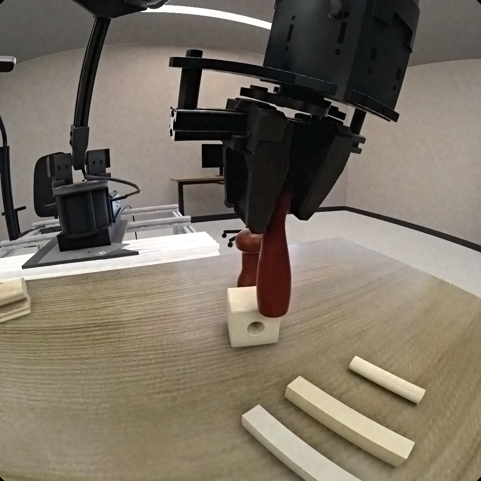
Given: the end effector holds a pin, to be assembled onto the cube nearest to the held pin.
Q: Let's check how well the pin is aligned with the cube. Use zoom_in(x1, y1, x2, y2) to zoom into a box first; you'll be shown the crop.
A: zoom_in(190, 160, 440, 410)
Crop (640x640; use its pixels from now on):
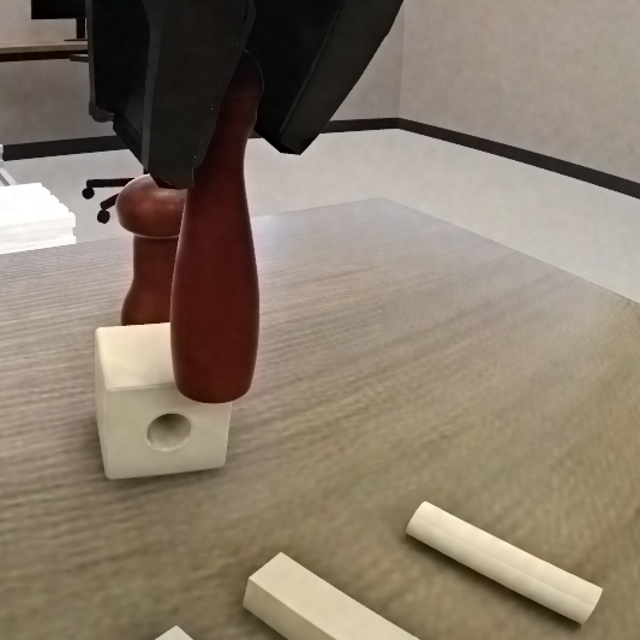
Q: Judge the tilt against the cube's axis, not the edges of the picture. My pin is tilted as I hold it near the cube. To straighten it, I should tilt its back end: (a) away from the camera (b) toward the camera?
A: b
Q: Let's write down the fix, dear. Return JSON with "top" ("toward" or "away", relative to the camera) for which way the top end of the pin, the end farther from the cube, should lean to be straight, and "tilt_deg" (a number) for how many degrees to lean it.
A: {"top": "toward", "tilt_deg": 2}
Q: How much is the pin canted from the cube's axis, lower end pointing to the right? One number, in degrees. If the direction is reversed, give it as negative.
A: 2
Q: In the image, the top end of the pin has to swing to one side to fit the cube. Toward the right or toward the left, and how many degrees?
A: Toward the right, 2°
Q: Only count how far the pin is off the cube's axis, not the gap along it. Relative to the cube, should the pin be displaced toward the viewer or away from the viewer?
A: Away from the viewer
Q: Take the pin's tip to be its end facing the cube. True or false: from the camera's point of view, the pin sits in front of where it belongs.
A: True
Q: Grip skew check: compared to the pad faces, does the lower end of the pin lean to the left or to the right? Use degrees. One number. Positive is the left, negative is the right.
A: 0
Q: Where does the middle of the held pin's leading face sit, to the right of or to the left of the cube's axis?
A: Right
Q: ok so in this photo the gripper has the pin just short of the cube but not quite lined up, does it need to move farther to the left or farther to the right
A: farther to the left
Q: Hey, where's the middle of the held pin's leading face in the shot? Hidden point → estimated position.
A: [213, 384]
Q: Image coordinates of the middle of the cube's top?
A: [160, 349]
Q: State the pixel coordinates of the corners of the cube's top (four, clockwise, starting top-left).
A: [94, 326], [204, 317], [235, 375], [105, 387]
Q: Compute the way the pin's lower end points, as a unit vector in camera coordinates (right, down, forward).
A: [0.04, 0.96, 0.27]
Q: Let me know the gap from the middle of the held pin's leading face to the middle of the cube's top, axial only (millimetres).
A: 1 mm
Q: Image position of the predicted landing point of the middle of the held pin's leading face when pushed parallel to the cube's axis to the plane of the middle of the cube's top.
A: [212, 388]
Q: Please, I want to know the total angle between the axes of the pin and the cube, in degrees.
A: 3 degrees
